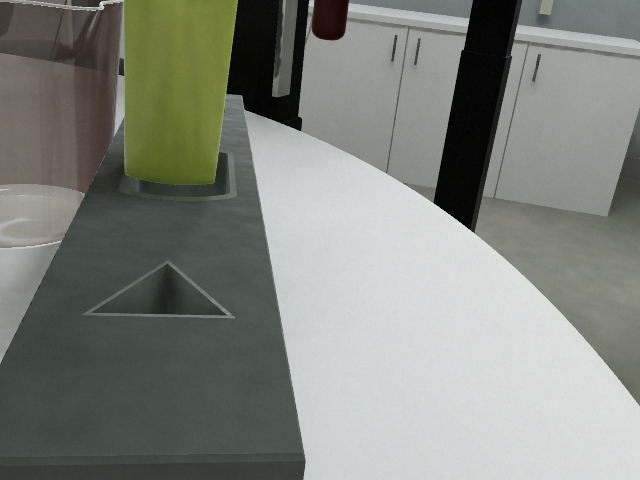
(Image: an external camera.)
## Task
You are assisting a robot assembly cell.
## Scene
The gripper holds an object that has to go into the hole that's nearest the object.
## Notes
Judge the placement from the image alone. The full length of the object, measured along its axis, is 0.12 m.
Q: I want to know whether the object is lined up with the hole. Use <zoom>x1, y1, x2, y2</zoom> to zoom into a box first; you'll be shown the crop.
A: <zoom>0, 0, 290, 290</zoom>
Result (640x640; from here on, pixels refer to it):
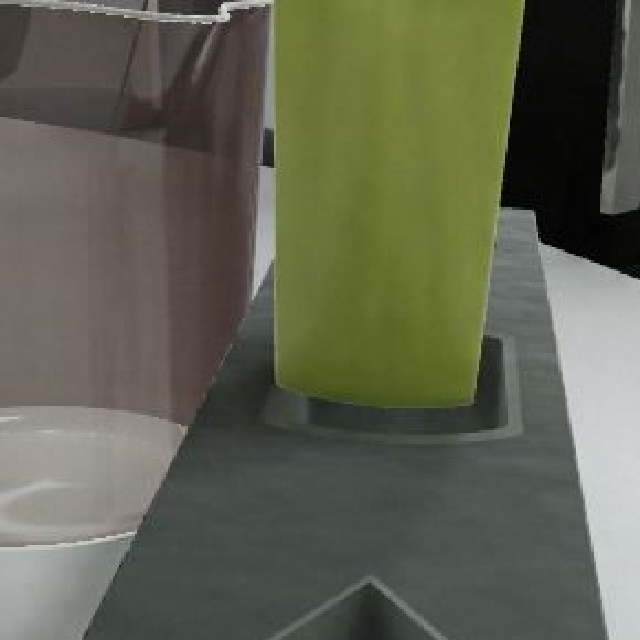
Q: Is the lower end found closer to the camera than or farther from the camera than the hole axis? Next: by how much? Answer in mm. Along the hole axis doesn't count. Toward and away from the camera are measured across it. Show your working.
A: Lower end at (381, 370), hole at (399, 373)
Gap along the axis ≈ 1.2 mm
Pushed straight in, it lands at (380, 380)
Its miss has a component of 7.4 px closer to the camera
Scale that way ≈ 2.59 px/mm
Offset = 7.4 / 2.59 = 2.9 mm
So: Closer, 2.9 mm
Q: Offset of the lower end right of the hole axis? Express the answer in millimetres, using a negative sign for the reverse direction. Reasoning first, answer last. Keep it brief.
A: Lower end at (381, 370), hole at (399, 373)
Gap along the axis ≈ 1.2 mm
Pushed straight in, it lands at (380, 380)
Its miss has a component of 18.9 px left
Scale that way ≈ 8.37 px/mm
Offset = 18.9 / 8.37 = 2.3 mm
So: -2.3
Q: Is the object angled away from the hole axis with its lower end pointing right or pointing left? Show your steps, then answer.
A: Lower end at (381, 370)
30 mm back along its center line: (397, 116)
If it were straight, that would be at (386, 116)
The difference has a component of 11.2 px right
At about 9.04 px/mm, that's 11.2 / 9.04 = 1.2 mm
Its rear end leans asin(1.2 / 30) = 2° that way, so its lower end points left
So: Left
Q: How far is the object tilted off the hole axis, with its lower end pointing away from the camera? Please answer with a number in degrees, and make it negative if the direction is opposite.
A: -3
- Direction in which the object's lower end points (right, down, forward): [-0.14, 0.93, 0.35]
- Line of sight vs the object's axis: 74°
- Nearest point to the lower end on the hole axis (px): (400, 364)
